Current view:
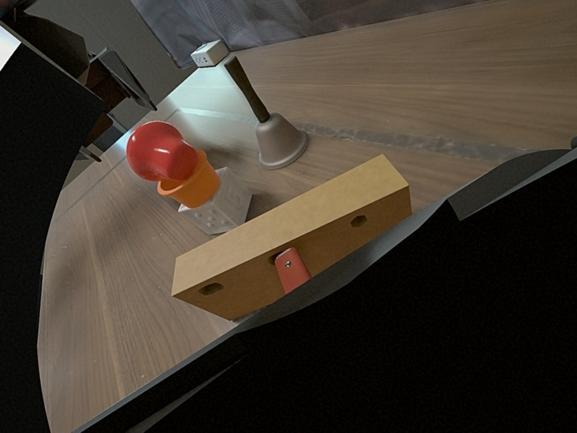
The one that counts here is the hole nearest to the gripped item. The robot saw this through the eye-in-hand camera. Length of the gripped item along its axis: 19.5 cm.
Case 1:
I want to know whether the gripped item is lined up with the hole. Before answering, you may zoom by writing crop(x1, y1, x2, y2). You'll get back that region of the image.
crop(250, 220, 350, 320)
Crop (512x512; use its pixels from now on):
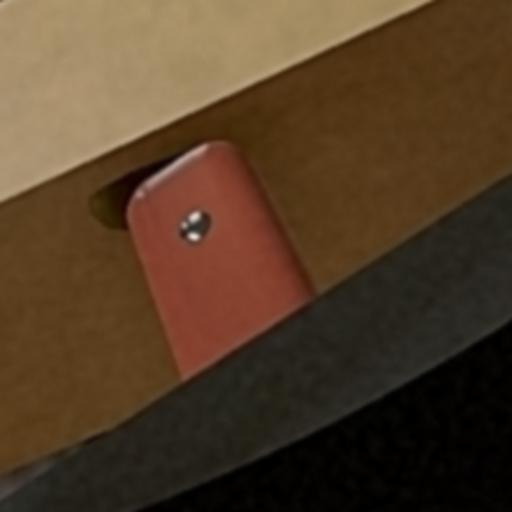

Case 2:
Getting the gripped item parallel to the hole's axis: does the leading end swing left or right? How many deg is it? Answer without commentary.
Right, 6 deg

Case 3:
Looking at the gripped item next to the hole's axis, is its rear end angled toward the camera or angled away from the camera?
Toward

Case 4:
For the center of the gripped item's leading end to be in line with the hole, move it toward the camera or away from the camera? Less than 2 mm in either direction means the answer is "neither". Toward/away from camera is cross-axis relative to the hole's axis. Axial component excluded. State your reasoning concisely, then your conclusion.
Leading end at [186, 177], hole at [154, 191]
Gap along the axis ≈ 3.7 mm
Pushed straight in, it lands at [180, 154]
Its miss has a component of 30.9 px toward the camera
Scale that way ≈ 4.44 px/mm
Offset = 30.9 / 4.44 = 7.0 mm
=> Away
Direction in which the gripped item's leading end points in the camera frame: [-0.28, -0.50, 0.82]
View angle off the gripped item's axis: 43 deg
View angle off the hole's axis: 56 deg
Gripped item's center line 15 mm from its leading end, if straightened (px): [210, 282]
